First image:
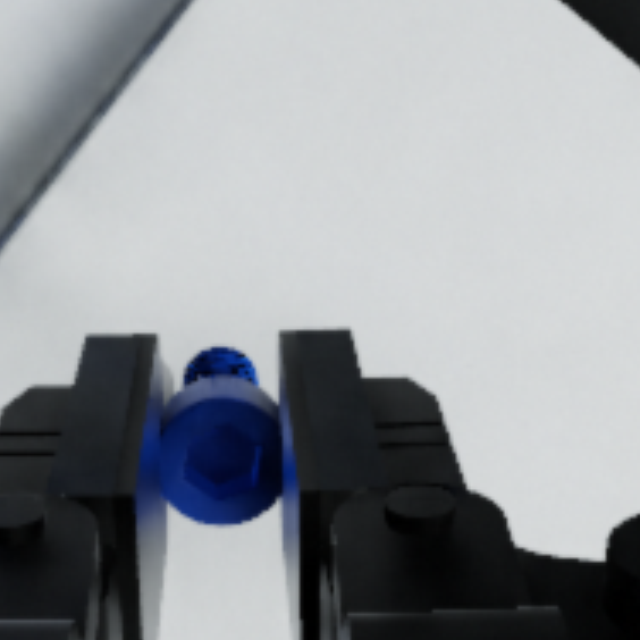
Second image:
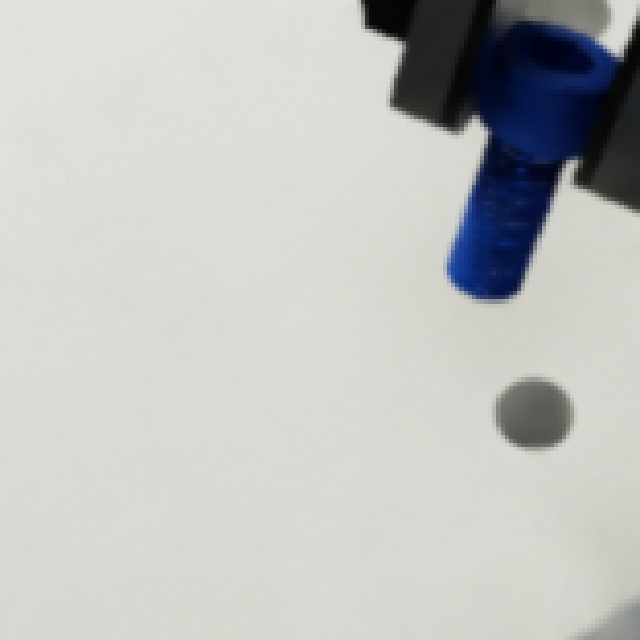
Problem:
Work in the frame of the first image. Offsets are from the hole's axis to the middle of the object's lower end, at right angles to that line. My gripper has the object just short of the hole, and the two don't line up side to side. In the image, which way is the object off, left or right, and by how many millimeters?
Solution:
Right, 4.8 mm

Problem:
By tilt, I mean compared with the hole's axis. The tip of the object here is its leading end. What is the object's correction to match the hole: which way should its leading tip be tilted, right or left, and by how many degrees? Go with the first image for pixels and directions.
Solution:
Left, 13 degrees

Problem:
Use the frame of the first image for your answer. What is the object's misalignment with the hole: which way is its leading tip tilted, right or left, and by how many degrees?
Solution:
Right, 13 degrees

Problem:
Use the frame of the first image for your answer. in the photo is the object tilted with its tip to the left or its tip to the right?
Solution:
right

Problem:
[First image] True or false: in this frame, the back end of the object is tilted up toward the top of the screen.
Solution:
False

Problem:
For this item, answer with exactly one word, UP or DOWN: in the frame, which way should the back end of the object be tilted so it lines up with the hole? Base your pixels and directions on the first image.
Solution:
UP
